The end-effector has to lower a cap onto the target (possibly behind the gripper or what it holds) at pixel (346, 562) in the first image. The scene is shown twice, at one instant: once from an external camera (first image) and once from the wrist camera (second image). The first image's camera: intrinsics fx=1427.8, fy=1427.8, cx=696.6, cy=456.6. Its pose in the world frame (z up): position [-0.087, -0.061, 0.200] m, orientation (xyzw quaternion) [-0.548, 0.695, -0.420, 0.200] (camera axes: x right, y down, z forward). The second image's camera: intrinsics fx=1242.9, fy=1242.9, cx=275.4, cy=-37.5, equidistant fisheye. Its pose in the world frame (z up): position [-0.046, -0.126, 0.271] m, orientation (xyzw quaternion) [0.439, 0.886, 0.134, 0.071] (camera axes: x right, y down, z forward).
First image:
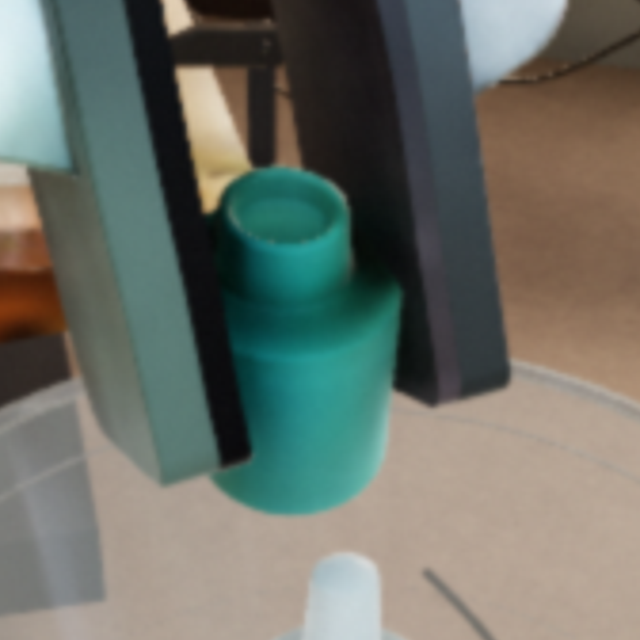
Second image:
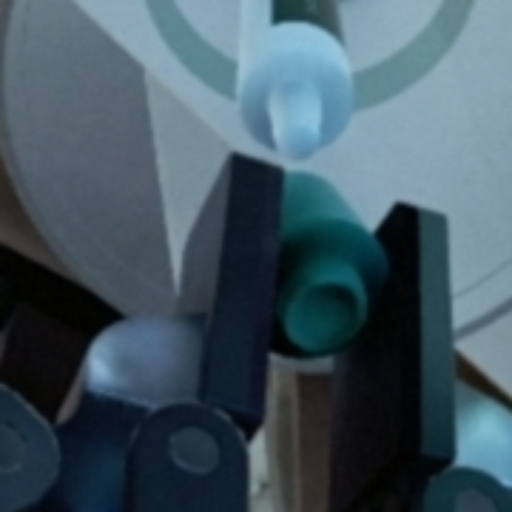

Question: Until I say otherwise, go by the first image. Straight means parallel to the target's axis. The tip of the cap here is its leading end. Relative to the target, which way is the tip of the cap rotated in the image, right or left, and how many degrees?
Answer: Right, 2 degrees
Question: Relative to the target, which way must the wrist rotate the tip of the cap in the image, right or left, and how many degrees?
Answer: Left, 2 degrees
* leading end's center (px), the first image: [291, 441]
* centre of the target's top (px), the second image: [296, 147]
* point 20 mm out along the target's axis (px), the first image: [356, 380]
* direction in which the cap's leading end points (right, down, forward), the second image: [-0.17, -0.16, 0.97]
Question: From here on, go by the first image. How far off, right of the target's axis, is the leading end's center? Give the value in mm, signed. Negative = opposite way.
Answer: -5.3
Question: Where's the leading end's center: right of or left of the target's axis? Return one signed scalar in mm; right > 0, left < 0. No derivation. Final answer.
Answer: -5.3
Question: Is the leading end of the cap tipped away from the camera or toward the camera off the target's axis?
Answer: away
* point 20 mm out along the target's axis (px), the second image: [298, 215]
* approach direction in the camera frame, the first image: [-0.18, 0.80, 0.57]
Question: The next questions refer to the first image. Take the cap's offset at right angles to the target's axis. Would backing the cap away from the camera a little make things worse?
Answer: Yes
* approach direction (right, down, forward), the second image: [0.01, -0.30, 0.95]
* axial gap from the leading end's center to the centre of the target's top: 7.9 mm
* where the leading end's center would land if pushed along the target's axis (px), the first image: [289, 509]
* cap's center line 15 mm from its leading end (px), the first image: [287, 323]
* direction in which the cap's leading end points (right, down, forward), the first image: [-0.19, 0.65, 0.73]
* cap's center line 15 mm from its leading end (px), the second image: [306, 273]
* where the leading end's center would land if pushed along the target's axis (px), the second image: [285, 203]
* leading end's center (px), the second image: [285, 230]
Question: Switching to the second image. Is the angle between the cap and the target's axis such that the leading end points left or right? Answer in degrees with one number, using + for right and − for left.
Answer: -10
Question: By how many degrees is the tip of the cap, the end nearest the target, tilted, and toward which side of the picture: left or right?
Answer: 10° to the left
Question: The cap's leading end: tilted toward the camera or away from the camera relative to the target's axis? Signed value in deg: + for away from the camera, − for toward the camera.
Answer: 8
